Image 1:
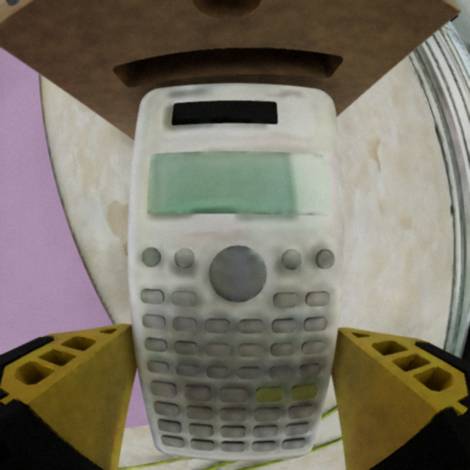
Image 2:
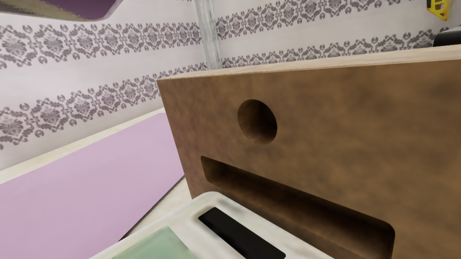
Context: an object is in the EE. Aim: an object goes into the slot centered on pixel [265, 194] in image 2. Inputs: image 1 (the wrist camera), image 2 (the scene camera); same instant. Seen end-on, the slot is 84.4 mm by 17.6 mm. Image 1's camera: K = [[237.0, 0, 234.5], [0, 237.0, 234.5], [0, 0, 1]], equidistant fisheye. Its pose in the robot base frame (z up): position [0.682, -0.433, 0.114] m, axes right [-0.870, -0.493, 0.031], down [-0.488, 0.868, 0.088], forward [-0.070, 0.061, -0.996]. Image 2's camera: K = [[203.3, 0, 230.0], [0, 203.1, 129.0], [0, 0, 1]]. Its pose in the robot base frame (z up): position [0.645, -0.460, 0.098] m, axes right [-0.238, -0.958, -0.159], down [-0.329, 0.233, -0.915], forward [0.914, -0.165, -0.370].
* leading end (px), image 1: (237, 89)
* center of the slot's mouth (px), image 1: (228, 62)
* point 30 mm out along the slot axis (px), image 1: (233, 135)
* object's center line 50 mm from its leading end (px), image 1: (235, 207)
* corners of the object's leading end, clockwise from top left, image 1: (148, 87), (326, 87), (318, 101), (156, 101)
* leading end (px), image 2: (270, 230)
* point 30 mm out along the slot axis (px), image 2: (213, 247)
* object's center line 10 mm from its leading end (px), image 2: (254, 244)
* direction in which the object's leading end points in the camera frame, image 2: [0.74, -0.28, 0.62]
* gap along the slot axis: 4 mm
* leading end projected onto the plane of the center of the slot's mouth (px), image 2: (275, 223)
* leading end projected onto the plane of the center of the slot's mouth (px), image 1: (236, 81)
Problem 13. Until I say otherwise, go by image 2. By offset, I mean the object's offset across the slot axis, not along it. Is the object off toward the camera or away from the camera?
away from the camera
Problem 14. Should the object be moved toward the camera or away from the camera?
toward the camera
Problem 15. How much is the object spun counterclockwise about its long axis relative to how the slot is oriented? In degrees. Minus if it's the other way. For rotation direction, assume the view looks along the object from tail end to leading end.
2
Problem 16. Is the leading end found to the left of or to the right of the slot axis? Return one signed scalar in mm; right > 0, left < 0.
10
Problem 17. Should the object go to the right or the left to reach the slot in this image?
The left
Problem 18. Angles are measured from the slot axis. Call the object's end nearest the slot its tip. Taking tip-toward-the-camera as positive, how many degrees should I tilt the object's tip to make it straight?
2 degrees
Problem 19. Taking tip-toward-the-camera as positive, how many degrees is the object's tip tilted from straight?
-2 degrees
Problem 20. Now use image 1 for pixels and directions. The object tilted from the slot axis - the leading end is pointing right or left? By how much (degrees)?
right, 4°
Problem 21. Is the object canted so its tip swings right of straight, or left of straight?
Right
